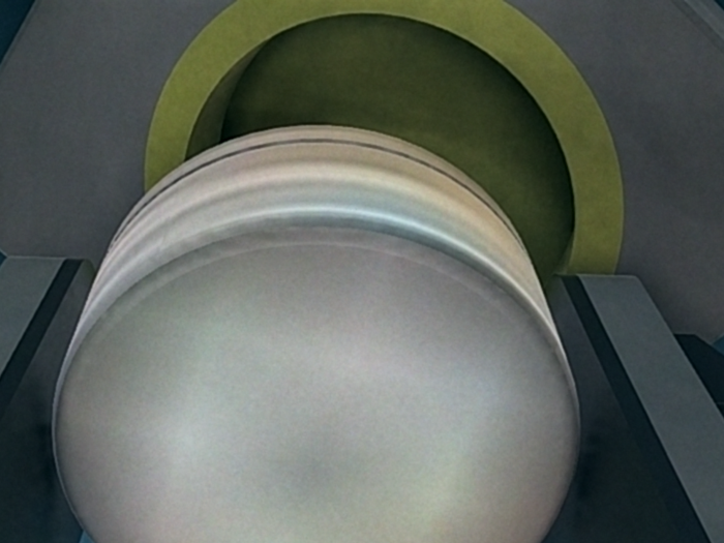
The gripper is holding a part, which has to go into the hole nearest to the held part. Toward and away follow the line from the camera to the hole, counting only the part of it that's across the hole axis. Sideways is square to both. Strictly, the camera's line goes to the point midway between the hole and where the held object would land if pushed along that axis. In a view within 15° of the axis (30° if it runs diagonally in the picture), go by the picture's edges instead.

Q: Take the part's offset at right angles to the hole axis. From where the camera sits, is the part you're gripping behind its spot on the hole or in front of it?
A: Behind

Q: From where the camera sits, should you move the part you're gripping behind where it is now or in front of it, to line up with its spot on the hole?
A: In front

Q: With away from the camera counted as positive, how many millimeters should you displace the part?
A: -4.2 mm

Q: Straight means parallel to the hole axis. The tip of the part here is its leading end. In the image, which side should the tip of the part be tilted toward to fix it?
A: Right

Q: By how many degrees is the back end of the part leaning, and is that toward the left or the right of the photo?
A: 14°, toward the right.
